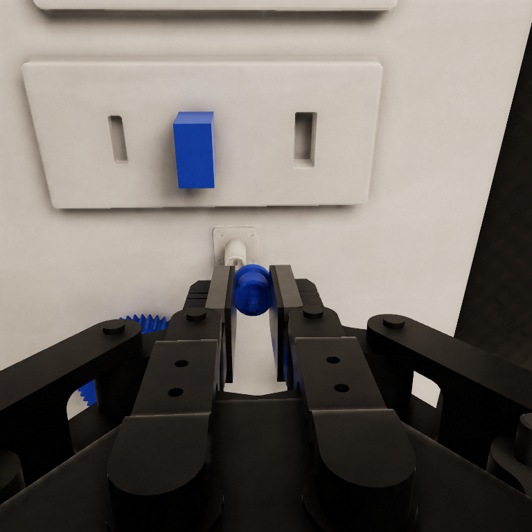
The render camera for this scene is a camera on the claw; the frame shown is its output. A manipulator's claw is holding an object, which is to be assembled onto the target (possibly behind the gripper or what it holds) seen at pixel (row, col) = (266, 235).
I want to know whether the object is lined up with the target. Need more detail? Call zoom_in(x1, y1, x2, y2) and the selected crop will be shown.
zoom_in(200, 210, 340, 350)
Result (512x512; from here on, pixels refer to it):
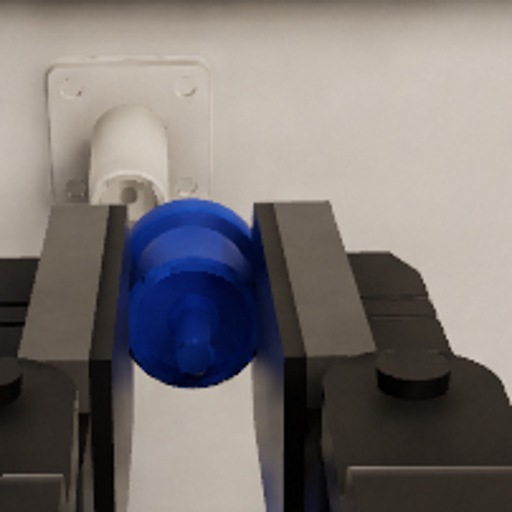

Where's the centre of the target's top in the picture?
(128, 206)

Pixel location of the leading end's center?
(190, 264)

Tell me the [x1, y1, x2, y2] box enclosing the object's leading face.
[118, 196, 262, 330]

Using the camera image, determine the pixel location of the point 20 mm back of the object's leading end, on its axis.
(193, 350)

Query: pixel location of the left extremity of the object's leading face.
(118, 265)

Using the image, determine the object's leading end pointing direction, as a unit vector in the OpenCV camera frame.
[-0.04, -0.33, 0.94]

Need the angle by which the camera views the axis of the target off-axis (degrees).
30°

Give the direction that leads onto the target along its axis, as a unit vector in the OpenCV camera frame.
[-0.05, -0.50, 0.87]

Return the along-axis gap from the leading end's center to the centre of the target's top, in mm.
16 mm

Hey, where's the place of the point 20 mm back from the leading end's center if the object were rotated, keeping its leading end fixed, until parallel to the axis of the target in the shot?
(196, 388)

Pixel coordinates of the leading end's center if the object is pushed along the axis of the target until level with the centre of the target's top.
(187, 183)

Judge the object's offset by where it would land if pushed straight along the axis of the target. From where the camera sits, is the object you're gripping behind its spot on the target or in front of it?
In front

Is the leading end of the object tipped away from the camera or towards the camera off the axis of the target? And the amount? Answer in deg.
Away, 10°

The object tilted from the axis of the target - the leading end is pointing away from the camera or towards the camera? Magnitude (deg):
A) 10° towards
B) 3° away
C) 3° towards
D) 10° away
D
